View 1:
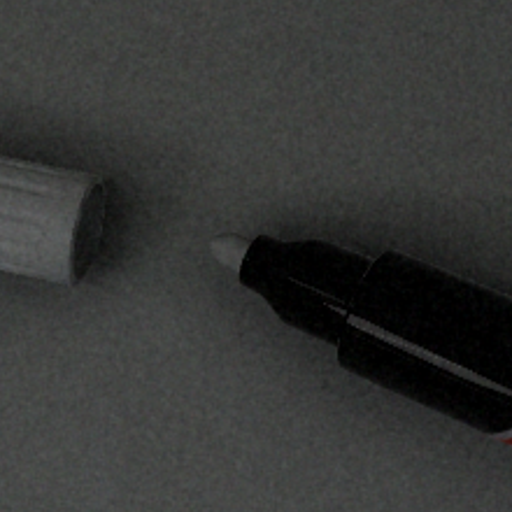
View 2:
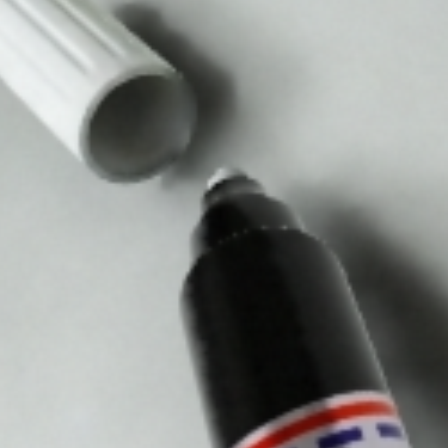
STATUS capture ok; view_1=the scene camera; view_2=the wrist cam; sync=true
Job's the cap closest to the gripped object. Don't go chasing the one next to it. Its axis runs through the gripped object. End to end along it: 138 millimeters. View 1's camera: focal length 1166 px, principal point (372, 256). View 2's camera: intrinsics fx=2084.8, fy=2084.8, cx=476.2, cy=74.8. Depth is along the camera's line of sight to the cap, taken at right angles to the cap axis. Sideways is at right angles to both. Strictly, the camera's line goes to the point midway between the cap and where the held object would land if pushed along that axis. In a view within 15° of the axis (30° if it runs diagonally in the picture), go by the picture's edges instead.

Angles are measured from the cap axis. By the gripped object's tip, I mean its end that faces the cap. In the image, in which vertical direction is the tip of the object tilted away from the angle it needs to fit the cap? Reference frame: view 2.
Up
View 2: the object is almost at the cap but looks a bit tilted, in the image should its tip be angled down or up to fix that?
its tip should be angled down.
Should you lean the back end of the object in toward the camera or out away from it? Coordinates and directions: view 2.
away
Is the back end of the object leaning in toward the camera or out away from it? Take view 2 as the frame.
toward
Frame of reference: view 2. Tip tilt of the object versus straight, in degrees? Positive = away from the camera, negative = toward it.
+10°
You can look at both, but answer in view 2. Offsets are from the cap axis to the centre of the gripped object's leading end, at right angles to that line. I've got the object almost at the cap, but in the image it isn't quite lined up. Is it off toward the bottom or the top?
top
